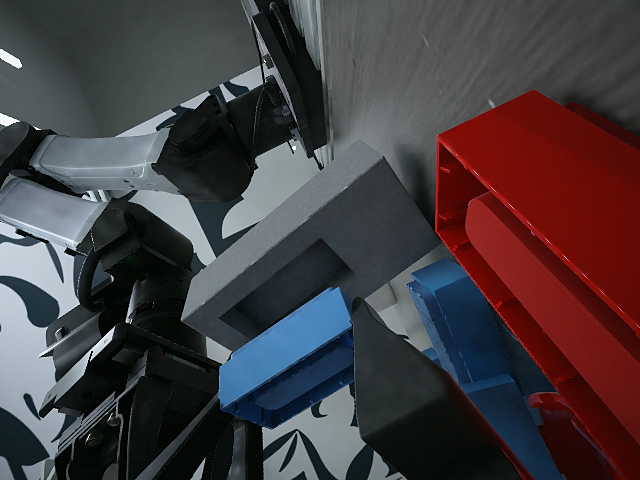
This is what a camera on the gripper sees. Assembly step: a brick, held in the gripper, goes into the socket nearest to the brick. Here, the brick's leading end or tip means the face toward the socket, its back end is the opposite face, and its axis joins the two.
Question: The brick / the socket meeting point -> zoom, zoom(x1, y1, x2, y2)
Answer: zoom(140, 150, 420, 430)
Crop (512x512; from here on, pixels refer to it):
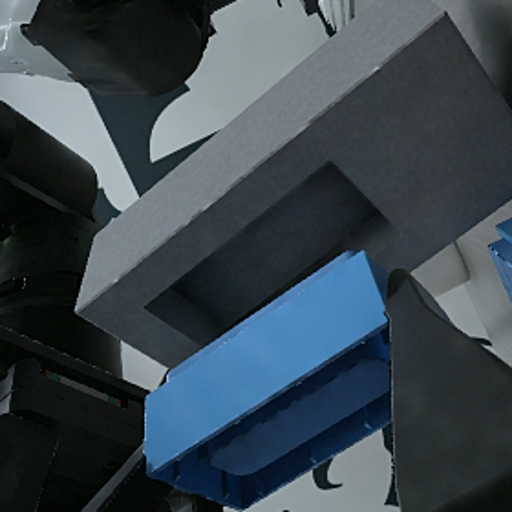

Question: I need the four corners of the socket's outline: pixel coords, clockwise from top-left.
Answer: (142, 307), (330, 159), (402, 235), (228, 363)

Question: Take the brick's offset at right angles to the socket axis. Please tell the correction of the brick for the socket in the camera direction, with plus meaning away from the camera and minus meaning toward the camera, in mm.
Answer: -4 mm

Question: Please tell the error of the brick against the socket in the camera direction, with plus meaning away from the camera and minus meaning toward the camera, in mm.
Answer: +4 mm

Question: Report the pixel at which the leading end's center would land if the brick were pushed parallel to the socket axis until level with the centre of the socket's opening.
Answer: (278, 281)

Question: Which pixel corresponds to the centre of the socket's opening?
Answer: (274, 270)

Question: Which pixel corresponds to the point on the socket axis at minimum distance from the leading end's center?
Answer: (284, 324)

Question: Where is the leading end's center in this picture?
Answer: (287, 335)

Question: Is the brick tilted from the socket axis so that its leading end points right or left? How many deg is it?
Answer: 1.3° left

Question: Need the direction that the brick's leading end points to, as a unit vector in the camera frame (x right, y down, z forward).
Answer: [-0.22, -0.57, 0.79]

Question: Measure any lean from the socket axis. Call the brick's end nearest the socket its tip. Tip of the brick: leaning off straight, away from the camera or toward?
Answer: Toward

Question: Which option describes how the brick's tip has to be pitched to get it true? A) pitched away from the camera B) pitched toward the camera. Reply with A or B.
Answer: A

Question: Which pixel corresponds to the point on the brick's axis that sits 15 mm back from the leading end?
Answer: (298, 389)

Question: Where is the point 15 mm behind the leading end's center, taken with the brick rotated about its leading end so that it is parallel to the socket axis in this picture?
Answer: (296, 385)

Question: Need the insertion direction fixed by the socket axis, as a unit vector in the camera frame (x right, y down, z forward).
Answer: [-0.19, -0.49, 0.85]

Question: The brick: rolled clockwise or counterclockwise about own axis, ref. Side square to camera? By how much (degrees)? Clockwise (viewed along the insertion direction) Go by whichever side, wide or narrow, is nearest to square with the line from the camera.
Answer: 30.6° counterclockwise

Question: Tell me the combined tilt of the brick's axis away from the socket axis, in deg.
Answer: 6.3
